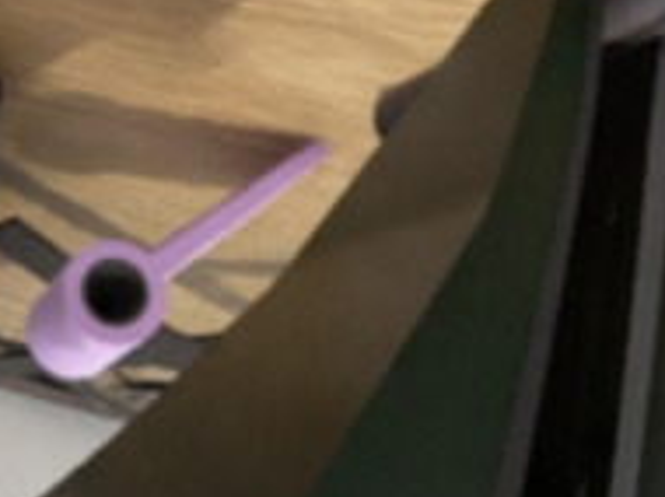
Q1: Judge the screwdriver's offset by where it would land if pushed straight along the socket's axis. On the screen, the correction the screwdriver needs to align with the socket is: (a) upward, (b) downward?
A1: (a) upward
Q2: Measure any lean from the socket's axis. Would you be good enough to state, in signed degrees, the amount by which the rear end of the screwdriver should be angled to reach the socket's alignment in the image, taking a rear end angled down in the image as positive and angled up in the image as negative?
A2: -2°
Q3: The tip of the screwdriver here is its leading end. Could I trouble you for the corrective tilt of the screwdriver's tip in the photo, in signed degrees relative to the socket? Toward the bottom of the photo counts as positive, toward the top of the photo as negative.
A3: +2°
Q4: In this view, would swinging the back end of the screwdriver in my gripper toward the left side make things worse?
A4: No
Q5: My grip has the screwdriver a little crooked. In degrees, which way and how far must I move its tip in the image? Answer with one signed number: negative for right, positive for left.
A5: -8°
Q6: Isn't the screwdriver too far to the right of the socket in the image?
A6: Yes
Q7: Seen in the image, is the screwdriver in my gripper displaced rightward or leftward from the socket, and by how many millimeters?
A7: Rightward, 1.4 mm
